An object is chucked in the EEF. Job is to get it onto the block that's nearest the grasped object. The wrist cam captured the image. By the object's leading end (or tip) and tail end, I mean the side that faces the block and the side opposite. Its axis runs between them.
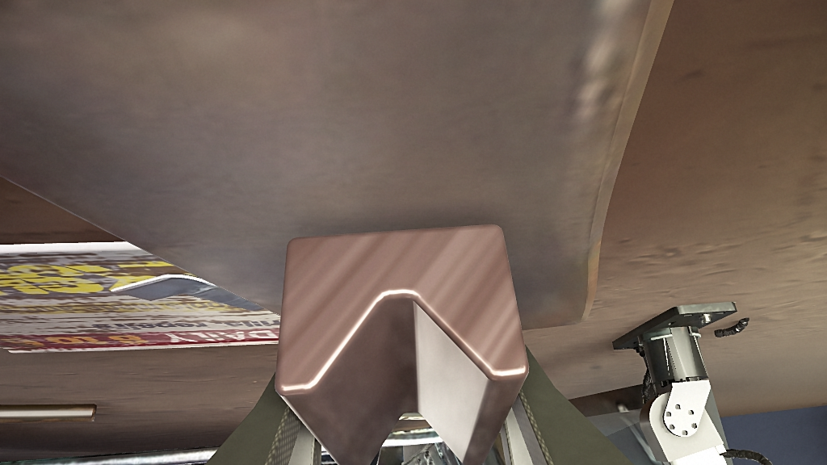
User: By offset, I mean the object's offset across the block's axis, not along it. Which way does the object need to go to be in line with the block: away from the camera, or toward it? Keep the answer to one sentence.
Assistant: It needs to go toward the camera.

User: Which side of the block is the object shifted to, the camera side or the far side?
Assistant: The far side, 9 mm.

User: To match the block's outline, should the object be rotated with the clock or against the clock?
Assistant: against

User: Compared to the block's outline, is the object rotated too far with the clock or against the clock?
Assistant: with

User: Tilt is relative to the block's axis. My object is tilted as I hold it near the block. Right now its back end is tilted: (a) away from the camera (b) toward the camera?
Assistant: b

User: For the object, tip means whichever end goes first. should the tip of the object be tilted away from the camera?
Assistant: no

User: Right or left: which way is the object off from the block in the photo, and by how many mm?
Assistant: Left, 2 mm
